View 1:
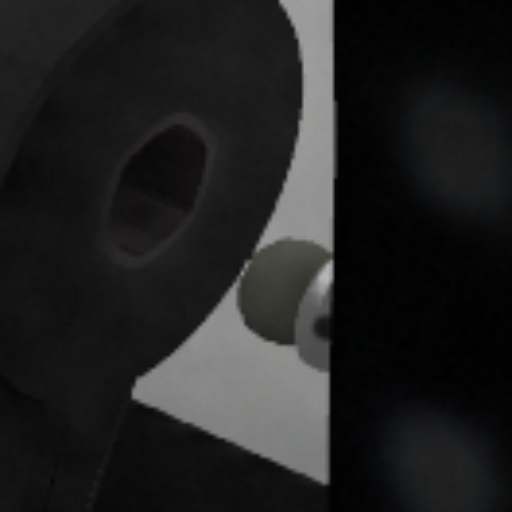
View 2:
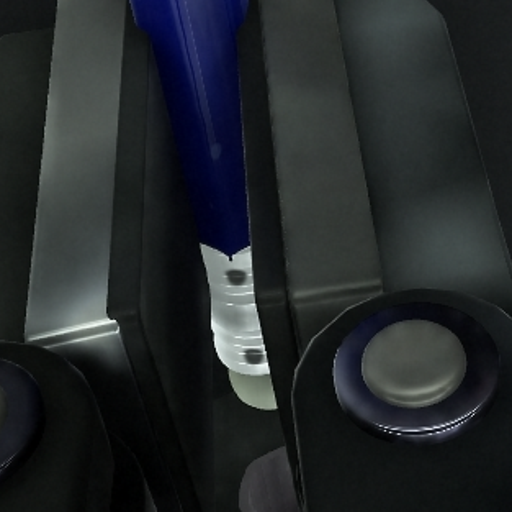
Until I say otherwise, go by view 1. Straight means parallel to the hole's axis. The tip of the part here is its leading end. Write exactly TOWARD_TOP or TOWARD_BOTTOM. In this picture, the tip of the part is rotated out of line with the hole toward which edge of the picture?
TOWARD_BOTTOM

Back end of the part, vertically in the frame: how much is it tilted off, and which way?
4°, up

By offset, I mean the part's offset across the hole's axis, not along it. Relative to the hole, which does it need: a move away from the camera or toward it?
toward

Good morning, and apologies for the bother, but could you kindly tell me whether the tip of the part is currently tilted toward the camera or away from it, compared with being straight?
Away

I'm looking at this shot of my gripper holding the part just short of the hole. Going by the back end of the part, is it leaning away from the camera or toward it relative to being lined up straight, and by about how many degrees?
Toward the camera, 3°

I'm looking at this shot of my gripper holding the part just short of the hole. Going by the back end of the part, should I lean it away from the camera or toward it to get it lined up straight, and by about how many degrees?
Away from the camera, 3°

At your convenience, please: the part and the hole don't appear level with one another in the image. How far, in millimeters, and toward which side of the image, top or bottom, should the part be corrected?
Toward the top, 2.3 mm

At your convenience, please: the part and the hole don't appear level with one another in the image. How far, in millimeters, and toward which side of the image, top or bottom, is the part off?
Toward the bottom, 2.3 mm
